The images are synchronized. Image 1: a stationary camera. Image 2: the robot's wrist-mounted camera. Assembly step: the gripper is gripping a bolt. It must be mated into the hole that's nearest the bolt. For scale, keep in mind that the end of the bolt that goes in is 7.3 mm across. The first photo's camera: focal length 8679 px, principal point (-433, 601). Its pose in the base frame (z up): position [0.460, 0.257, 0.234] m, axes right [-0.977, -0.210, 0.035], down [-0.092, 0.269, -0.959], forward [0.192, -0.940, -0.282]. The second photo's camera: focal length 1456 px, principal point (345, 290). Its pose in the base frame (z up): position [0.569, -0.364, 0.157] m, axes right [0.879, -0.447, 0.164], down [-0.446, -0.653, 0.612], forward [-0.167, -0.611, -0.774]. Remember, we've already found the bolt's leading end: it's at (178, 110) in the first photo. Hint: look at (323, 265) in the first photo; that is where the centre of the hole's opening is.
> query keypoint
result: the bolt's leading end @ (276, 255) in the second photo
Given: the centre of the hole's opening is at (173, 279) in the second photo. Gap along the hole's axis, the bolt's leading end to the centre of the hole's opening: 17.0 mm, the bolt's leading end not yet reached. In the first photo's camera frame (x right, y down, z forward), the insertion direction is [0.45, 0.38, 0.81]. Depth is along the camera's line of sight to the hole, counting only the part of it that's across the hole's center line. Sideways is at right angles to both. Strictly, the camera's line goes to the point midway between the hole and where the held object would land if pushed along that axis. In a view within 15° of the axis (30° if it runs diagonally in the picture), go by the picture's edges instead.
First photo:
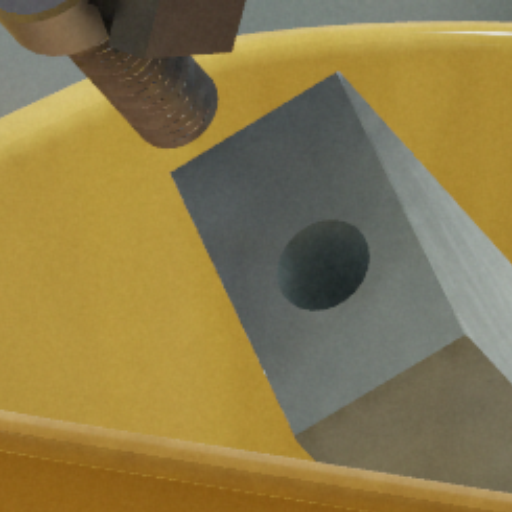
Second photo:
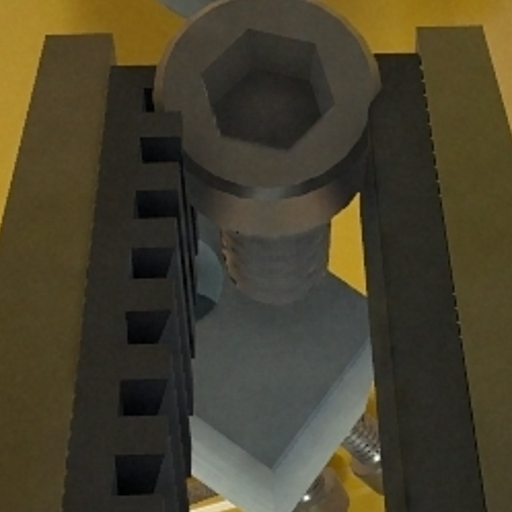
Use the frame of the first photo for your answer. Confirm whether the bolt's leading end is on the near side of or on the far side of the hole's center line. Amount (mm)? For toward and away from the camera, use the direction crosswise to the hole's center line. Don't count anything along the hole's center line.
9.2 mm to the far side

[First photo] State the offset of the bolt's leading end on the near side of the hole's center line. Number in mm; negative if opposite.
-9.2
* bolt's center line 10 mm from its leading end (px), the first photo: (130, 56)
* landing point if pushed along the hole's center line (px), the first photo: (260, 197)
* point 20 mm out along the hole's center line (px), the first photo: (227, 162)
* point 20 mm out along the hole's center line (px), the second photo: (152, 195)
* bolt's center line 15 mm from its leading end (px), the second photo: (272, 182)
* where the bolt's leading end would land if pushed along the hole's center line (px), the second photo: (277, 319)
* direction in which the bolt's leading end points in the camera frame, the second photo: [-0.03, 0.27, 0.96]

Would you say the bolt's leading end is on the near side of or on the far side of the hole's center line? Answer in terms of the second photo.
near side
